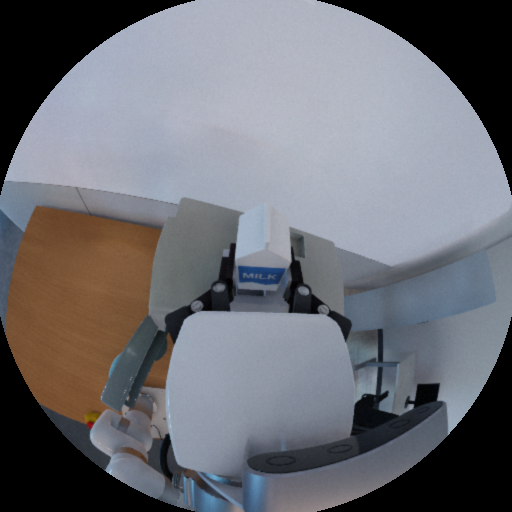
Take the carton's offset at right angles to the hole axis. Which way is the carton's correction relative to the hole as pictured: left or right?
Left
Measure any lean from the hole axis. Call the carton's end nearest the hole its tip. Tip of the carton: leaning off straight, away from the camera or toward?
Away
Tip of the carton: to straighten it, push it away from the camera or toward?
Toward
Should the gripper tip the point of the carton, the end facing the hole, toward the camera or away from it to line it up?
Toward the camera
